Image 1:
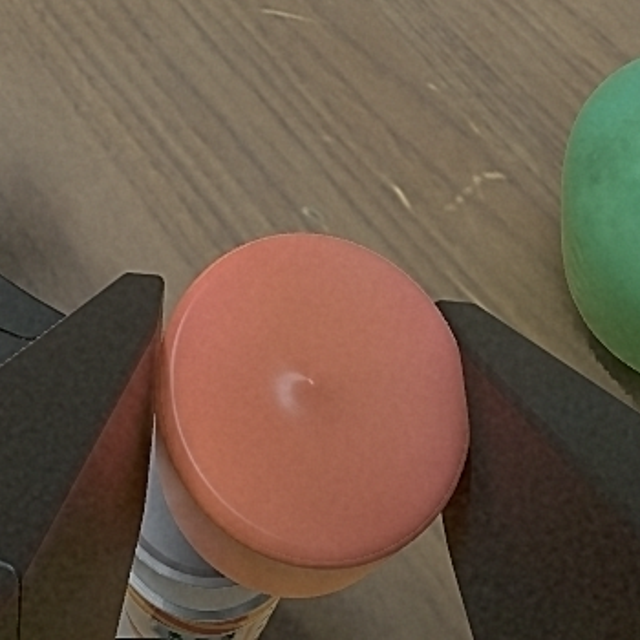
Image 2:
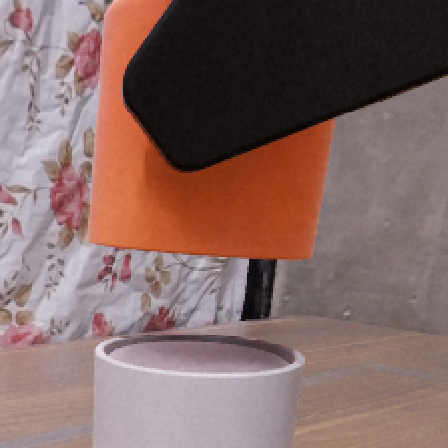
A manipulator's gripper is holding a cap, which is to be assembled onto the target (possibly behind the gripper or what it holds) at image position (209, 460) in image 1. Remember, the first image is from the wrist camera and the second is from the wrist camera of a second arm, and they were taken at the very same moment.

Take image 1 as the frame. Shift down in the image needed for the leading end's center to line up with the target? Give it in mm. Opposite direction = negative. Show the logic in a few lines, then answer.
Leading end at [286, 442], target at [209, 460]
Gap along the axis ≈ 11.0 mm
Pushed straight on, it lands at [278, 467]
Its miss has a component of 7.1 px down in the image
Scale that way ≈ 9.76 px/mm
Offset = 7.1 / 9.76 = 0.7 mm
Answer: -0.7
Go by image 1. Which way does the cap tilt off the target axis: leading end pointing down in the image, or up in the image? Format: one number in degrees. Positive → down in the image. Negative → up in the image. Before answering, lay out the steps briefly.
Leading end at [286, 442]
20 mm back along its center line: [307, 396]
If it were straight, that would be at [305, 384]
The difference has a component of 11.1 px down in the image
At about 11.9 px/mm, that's 11.1 / 11.9 = 0.9 mm
Its top leans asin(0.9 / 20) = 3° that way, so its leading end points up in the image
Answer: -3
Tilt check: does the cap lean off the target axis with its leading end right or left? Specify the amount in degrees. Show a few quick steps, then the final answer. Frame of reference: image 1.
Leading end at [286, 442]
20 mm back along its center line: [307, 396]
If it were straight, that would be at [305, 384]
The difference has a component of 1.0 px right
At about 11.26 px/mm, that's 1.0 / 11.26 = 0.1 mm
Its top leans asin(0.1 / 20) = 0° that way
Answer: 0°
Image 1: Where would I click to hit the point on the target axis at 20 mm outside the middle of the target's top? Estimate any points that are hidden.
[215, 410]
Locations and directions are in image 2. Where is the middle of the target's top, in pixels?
[197, 350]
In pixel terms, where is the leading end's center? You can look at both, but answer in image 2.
[196, 249]
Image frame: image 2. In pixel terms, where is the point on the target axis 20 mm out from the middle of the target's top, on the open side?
[212, 167]
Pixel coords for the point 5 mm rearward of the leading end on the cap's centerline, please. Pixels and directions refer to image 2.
[202, 206]
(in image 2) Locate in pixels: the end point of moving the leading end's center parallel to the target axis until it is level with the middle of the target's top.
[189, 338]
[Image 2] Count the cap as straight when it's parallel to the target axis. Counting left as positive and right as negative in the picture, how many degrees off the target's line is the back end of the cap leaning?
-3°
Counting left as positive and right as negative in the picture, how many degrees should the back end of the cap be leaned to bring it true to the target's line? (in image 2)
3°
